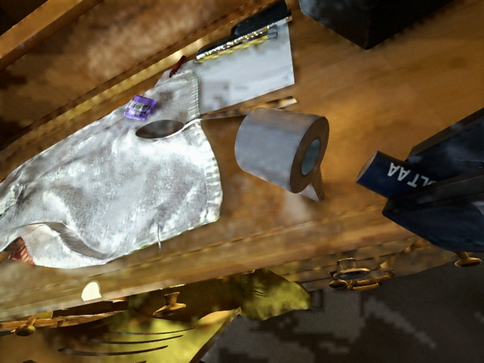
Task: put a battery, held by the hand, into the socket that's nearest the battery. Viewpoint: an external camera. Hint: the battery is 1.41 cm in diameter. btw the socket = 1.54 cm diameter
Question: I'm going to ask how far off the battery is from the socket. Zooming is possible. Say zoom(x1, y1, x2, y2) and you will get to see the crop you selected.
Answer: zoom(290, 80, 450, 240)
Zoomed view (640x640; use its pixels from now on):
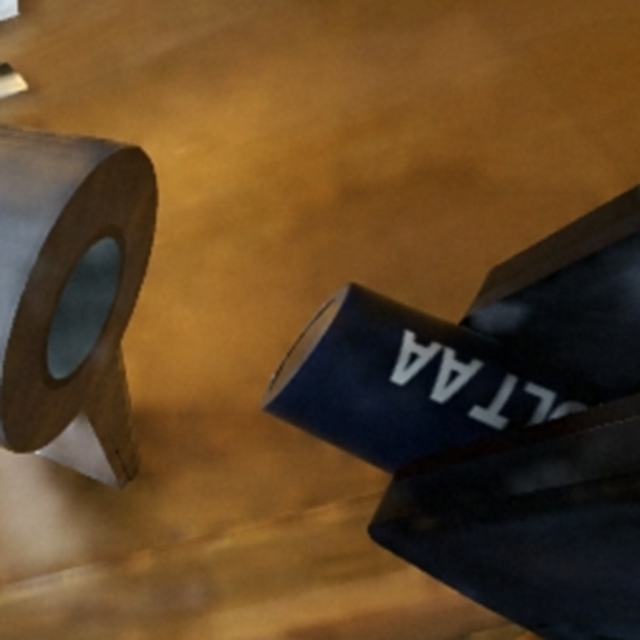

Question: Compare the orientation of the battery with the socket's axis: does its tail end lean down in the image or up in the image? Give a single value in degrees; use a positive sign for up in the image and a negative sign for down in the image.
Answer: -9.3
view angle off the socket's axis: 70.8°
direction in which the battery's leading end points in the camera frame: [-0.79, -0.50, 0.35]
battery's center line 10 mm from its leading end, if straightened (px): [427, 381]
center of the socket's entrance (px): [84, 310]
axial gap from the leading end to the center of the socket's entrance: 18.6 mm
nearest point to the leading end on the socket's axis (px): [279, 370]

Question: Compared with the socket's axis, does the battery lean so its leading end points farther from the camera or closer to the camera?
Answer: closer

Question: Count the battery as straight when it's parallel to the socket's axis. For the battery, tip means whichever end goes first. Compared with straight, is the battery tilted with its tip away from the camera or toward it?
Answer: It's tilted with its tip toward the camera.
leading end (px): [299, 345]
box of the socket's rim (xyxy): [47, 238, 119, 378]

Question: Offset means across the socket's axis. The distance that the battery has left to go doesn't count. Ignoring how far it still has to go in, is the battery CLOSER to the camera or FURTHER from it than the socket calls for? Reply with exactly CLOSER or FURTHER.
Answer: FURTHER
